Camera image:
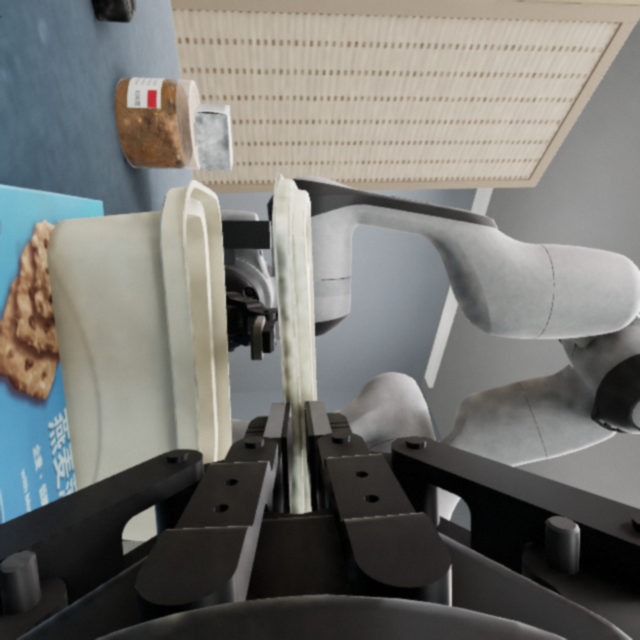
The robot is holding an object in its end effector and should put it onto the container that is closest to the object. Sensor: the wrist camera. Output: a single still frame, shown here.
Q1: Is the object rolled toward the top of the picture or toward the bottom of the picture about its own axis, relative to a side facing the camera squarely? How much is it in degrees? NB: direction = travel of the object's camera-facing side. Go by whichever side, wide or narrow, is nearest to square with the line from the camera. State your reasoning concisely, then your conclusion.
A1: Across its leading end, its midline runs from (284, 185) to (298, 542)
Square to the camera, that would run from (288, 200) to (295, 575)
So it's rolled about 18° toward the bottom of the picture
So: 18° down

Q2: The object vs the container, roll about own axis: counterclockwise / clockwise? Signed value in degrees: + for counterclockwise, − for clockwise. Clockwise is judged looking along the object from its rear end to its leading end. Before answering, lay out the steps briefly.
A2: Across its leading end, its midline runs from (284, 185) to (298, 542)
Matched to the container, that would run from (283, 184) to (298, 539)
So it's rolled about 2° clockwise
So: -2

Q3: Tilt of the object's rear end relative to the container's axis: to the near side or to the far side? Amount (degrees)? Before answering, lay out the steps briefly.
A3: If it were straight, the object would be seen about 93° from end-on
It's seen about 86° from end-on
Its rear end leans 93 - 86 = 7° to the near side, so its leading end points to the far side
So: 7° to the near side
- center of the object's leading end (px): (291, 377)
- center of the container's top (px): (216, 364)
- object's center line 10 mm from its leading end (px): (311, 376)
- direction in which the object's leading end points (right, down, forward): [-1.00, 0.03, 0.00]
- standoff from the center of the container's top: 38.9 mm
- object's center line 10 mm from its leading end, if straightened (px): (311, 376)
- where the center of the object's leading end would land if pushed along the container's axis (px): (212, 380)
